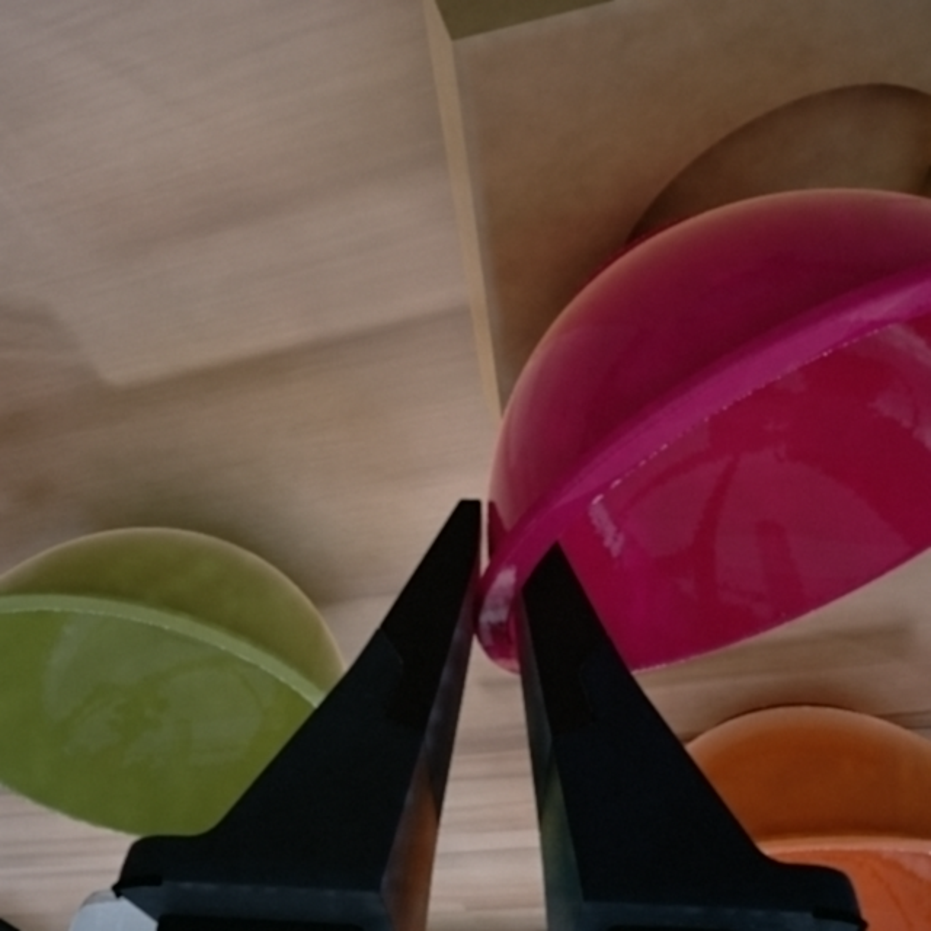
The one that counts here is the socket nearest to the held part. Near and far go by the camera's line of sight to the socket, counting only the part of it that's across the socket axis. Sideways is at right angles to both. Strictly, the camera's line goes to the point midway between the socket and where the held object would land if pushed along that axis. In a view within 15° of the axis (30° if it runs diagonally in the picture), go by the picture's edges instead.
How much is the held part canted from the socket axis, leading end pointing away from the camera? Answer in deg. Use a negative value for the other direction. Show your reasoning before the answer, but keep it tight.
Leading end at [668, 312]
50 mm back along its center line: [800, 518]
If it were straight, that would be at [776, 523]
The difference has a component of 7.1 px away from the camera
At about 2.34 px/mm, that's 7.1 / 2.34 = 3.0 mm
Its back end leans asin(3.0 / 50) = 3° that way, so its leading end points towards the camera
=> -3
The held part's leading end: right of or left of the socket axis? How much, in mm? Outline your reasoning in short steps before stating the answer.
Leading end at [668, 312], socket at [782, 251]
Gap along the axis ≈ 4.0 mm
Pushed straight in, it lands at [661, 298]
Its miss has a component of 127.6 px left
Scale that way ≈ 5.31 px/mm
Offset = 127.6 / 5.31 = 24.0 mm
=> Left, 24.0 mm
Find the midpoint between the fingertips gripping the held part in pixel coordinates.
[498, 506]
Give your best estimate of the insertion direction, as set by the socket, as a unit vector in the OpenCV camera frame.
[-0.23, -0.81, 0.54]
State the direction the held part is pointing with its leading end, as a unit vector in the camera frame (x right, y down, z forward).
[-0.32, -0.79, 0.52]
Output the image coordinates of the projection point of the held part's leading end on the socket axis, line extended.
[790, 265]
